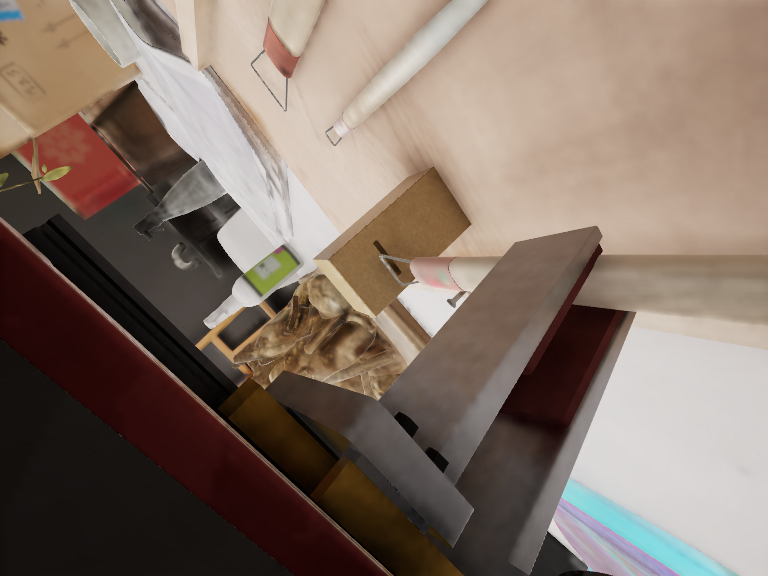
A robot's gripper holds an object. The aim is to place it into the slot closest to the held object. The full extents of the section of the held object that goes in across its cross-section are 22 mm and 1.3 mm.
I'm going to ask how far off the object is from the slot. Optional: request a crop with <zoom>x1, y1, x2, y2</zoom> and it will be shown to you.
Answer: <zoom>340, 180, 500, 340</zoom>
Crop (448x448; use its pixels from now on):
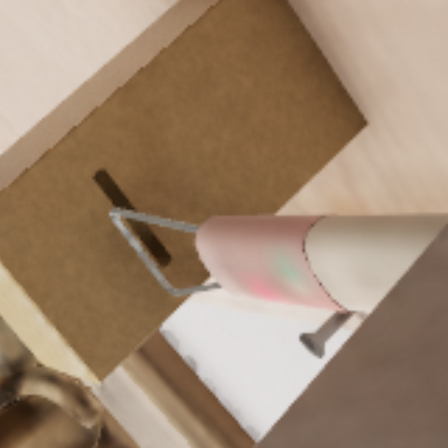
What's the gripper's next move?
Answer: Move the object 6.5 mm toward the top of the picture and 0.8 mm toward the viewer. Then slide it straight in.
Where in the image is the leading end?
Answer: (139, 252)
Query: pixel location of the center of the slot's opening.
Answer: (133, 218)
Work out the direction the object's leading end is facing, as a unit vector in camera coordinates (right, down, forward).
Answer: [-0.41, -0.07, 0.91]
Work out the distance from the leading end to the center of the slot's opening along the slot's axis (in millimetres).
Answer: 1.9
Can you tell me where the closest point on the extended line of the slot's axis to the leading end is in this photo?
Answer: (137, 218)
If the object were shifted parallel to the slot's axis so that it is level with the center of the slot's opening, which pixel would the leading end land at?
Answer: (135, 252)
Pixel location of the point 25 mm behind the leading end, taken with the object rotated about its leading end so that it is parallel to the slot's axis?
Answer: (199, 257)
